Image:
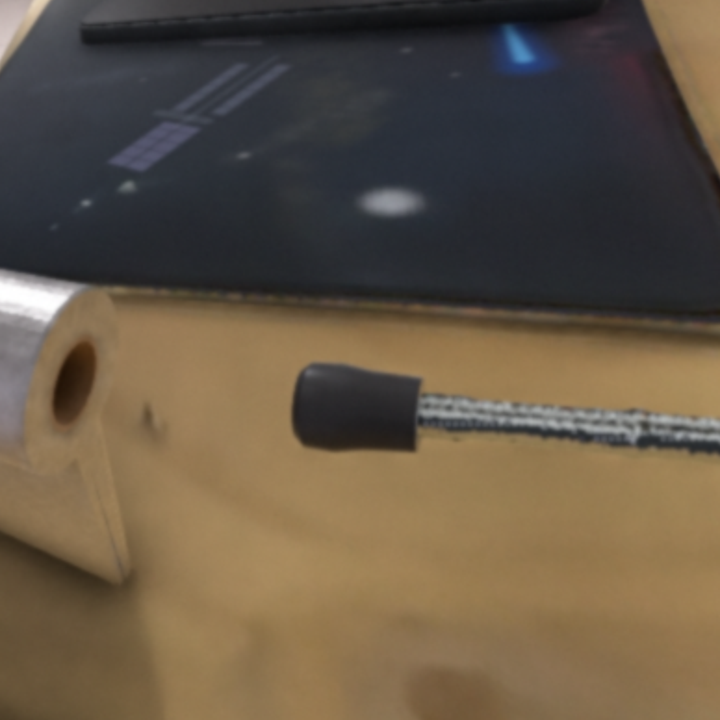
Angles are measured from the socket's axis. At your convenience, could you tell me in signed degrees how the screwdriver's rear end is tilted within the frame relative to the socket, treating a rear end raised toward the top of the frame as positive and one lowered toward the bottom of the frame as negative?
+10.3°
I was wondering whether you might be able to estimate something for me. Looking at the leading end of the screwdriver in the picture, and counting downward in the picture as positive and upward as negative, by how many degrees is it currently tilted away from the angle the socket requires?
+10.3°
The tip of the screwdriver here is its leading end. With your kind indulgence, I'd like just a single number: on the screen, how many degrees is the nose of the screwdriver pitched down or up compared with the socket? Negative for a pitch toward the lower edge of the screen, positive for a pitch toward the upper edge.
-10.3°
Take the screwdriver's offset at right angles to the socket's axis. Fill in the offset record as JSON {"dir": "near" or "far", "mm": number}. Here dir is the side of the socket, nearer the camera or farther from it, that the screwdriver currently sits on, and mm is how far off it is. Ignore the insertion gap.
{"dir": "near", "mm": 6}
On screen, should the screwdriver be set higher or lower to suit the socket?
lower
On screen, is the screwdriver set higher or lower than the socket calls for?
higher
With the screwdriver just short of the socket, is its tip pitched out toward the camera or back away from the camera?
Back away from the camera
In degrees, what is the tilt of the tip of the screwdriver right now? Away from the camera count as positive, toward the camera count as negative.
+3.8°
